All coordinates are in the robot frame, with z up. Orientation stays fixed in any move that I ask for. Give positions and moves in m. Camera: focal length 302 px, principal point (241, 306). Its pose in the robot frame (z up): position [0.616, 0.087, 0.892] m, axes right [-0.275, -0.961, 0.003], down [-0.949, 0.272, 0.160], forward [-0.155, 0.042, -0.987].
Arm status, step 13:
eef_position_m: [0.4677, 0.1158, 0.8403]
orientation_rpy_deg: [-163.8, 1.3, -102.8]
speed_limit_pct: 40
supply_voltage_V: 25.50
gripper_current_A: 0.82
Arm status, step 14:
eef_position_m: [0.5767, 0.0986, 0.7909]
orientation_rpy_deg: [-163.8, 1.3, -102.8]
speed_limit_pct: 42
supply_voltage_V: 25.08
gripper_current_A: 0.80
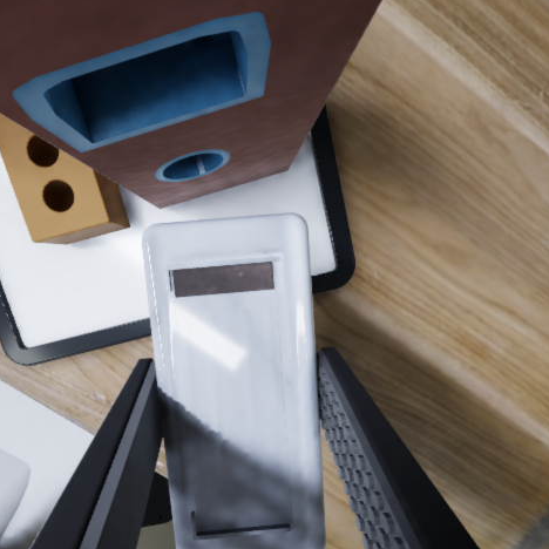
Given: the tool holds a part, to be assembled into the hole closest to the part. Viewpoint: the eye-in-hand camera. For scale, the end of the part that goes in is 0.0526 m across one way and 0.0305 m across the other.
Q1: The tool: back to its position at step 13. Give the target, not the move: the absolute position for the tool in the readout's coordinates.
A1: [0.4677, 0.1158, 0.8403]
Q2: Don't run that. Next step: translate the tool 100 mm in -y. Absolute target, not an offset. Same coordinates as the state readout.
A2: [0.5767, -0.0014, 0.7909]
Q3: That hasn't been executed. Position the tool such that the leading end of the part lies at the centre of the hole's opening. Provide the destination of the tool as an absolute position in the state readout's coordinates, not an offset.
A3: [0.6142, 0.1073, 0.7991]
